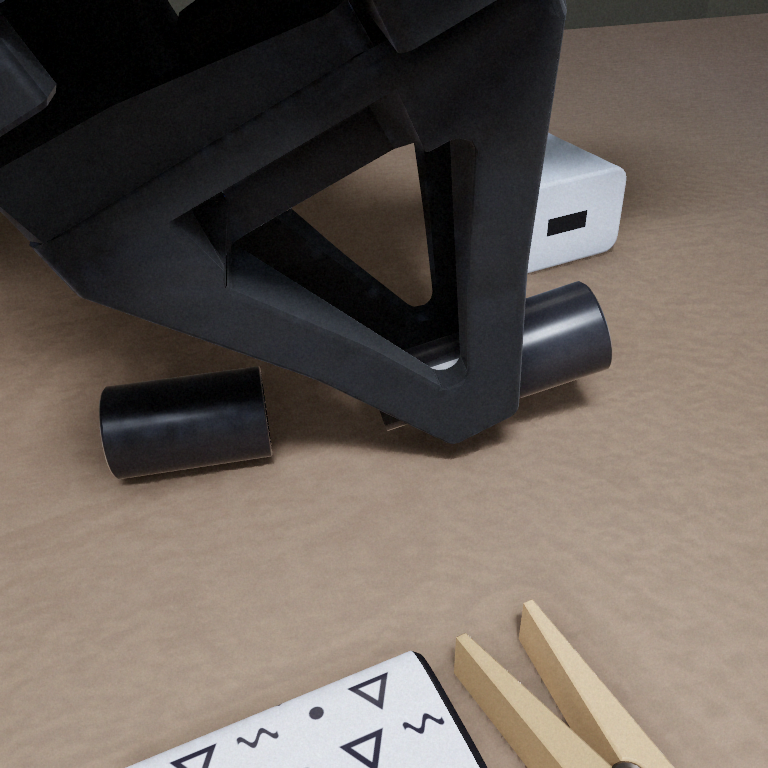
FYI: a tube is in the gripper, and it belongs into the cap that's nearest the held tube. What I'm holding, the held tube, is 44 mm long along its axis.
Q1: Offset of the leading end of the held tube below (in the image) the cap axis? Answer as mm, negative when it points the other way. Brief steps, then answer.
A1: Leading end at (376, 397), cap at (266, 410)
Gap along the axis ≈ 20.9 mm
Pushed straight in, it lands at (266, 412)
Its miss has a component of 1.9 px down in the image
Scale that way ≈ 5.27 px/mm
Offset = 1.9 / 5.27 = 0.4 mm
=> 0.4
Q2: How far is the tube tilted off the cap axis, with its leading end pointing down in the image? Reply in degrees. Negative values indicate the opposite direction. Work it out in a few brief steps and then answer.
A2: Leading end at (376, 397)
30 mm back along its center line: (526, 347)
If it were straight, that would be at (526, 375)
The difference has a component of 27.7 px up in the image
At about 5.19 px/mm, that's 27.7 / 5.19 = 5.3 mm
Its tail end leans asin(5.3 / 30) = 10° that way, so its leading end points down in the image
=> 10
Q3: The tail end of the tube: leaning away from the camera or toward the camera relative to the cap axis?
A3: Toward
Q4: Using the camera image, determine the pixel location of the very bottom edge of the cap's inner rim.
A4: (271, 450)
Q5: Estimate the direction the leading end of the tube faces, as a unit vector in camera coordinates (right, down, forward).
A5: [-0.95, 0.32, 0.02]
